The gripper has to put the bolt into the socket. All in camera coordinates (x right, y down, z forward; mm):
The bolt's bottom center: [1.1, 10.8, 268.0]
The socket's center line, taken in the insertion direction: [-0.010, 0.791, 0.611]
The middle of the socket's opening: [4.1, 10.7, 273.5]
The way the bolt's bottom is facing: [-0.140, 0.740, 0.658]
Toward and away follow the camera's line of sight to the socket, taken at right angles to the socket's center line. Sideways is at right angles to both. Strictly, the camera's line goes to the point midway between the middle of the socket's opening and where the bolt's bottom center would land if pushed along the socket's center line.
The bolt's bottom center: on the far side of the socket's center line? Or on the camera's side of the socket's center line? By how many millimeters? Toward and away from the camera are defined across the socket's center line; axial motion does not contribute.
4.4 mm to the camera's side
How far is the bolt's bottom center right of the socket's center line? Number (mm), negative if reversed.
-3.0
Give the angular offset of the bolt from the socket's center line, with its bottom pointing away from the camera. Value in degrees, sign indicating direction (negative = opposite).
3.8
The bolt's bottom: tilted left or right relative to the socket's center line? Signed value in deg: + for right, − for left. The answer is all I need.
-7.6
